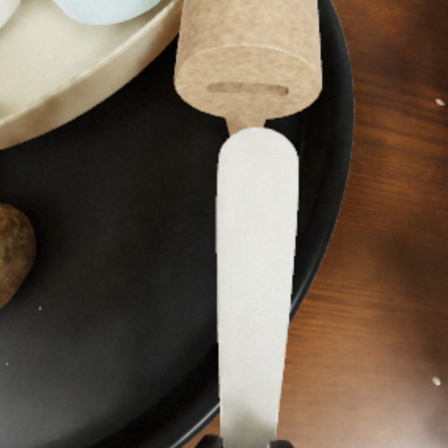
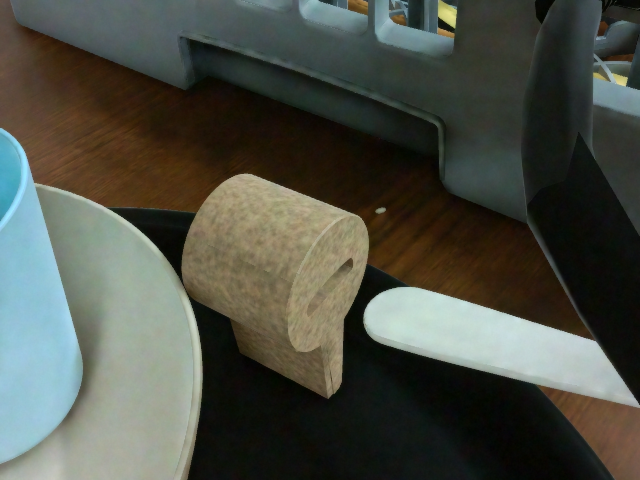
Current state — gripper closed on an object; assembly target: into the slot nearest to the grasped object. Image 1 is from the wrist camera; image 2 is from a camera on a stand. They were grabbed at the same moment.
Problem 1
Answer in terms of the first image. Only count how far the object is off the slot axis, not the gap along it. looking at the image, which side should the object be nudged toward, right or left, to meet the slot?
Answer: left

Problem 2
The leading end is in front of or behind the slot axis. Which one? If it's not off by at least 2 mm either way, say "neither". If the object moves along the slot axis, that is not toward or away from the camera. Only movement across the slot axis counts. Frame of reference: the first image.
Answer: behind

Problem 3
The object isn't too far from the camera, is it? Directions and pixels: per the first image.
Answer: Yes, it is.

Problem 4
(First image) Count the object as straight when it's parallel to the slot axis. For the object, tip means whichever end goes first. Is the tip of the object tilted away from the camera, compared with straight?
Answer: Yes

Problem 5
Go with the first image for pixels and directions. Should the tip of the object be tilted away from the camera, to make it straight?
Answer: No
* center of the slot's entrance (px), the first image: (247, 88)
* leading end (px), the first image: (259, 129)
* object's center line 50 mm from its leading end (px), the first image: (253, 296)
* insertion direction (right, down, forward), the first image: [0.04, -1.00, 0.04]
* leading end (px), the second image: (369, 304)
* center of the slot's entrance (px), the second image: (330, 284)
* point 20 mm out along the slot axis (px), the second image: (392, 312)
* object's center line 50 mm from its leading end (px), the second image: (537, 357)
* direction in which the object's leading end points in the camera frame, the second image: [-0.80, -0.21, 0.56]
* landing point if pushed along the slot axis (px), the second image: (339, 290)
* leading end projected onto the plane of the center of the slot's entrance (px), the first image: (260, 98)

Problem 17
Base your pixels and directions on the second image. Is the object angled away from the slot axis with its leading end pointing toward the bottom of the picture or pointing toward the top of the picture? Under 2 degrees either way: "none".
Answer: down

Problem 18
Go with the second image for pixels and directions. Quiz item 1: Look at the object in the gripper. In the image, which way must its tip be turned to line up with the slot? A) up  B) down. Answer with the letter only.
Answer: A
